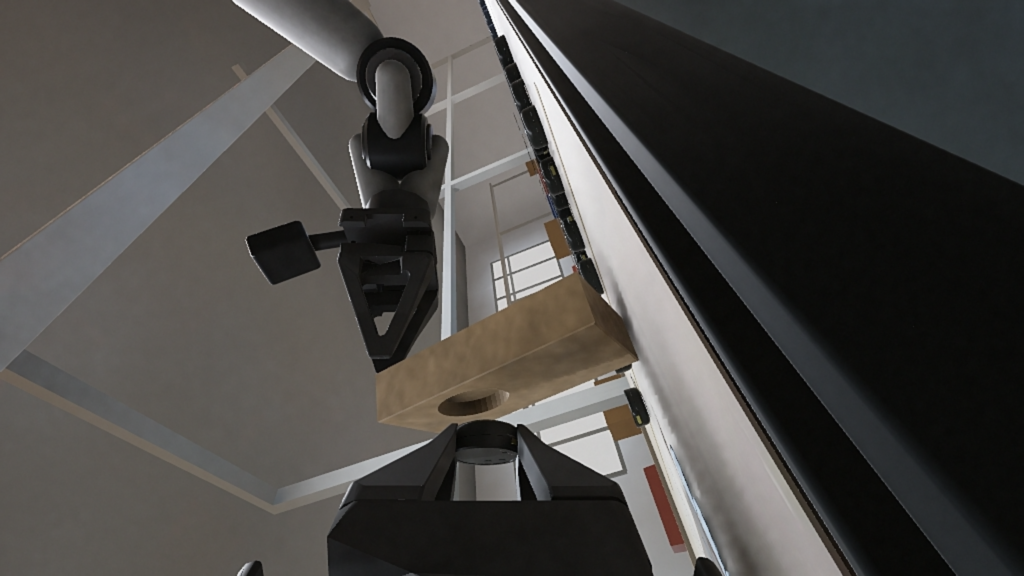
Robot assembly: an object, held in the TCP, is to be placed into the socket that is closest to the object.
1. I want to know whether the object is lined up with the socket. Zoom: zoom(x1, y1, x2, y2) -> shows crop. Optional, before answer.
zoom(410, 310, 570, 470)
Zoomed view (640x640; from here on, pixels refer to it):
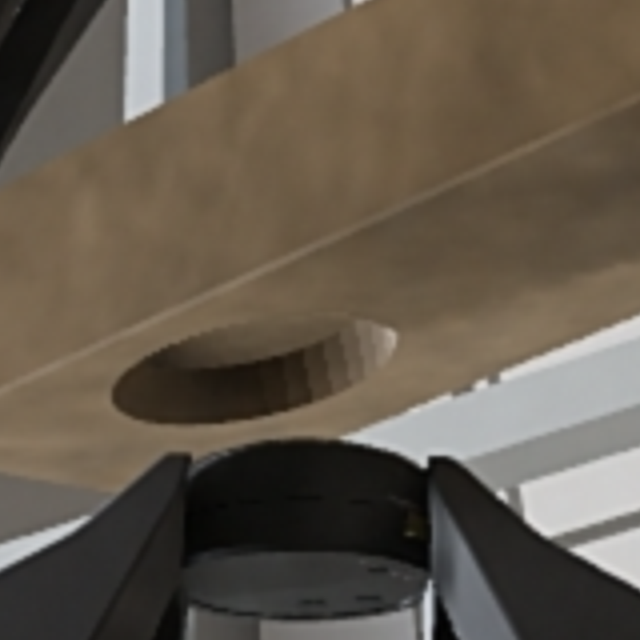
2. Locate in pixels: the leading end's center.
(304, 464)
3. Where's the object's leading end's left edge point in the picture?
(183, 467)
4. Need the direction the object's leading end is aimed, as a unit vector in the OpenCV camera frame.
[-0.02, -0.82, 0.57]
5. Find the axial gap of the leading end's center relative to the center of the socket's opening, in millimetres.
18.1 mm
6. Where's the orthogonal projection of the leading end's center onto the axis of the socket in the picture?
(282, 521)
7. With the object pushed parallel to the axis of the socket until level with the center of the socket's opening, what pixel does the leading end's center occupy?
(275, 305)
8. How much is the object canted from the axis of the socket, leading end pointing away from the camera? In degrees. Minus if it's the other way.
1
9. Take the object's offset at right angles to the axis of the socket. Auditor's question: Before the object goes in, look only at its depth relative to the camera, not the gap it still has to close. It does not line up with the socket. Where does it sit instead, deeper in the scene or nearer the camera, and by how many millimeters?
Nearer the camera, 20.5 mm
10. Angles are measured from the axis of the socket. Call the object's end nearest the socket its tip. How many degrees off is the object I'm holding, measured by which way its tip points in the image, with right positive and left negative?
11°
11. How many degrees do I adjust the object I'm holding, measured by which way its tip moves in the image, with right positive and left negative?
-11°
